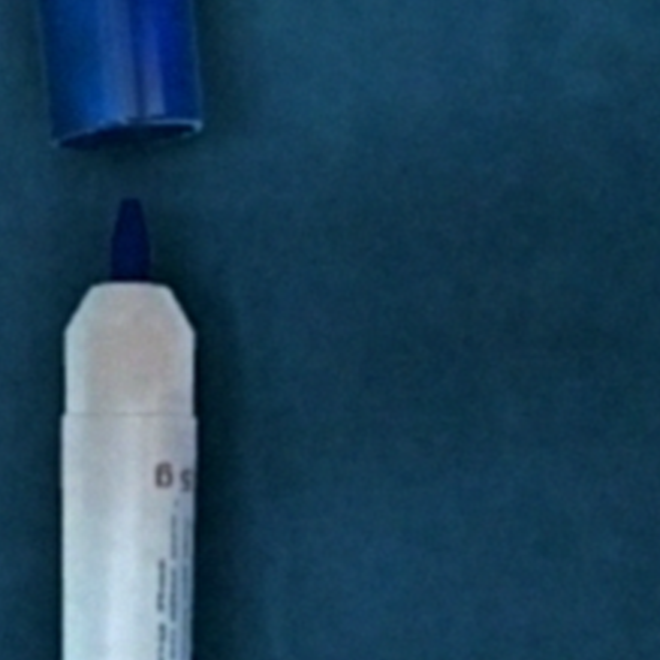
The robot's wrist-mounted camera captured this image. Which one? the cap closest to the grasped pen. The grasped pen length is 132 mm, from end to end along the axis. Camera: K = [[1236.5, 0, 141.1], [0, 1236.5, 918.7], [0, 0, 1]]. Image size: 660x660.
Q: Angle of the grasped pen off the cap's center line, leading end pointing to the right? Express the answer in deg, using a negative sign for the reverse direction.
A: 7

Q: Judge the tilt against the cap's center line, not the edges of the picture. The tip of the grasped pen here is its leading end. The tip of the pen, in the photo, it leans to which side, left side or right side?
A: right

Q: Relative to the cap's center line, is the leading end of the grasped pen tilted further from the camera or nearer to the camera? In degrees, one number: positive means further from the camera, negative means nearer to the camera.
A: 7

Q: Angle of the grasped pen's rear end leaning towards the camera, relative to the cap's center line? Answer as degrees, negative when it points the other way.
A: 7
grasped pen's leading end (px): (130, 200)
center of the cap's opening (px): (126, 136)
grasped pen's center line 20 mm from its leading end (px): (129, 416)
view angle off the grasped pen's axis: 78°
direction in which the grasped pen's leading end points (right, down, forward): [0.01, -0.95, -0.32]

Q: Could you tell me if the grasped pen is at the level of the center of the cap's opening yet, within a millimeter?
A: no
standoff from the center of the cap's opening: 5 mm
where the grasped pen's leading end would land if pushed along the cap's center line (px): (124, 136)
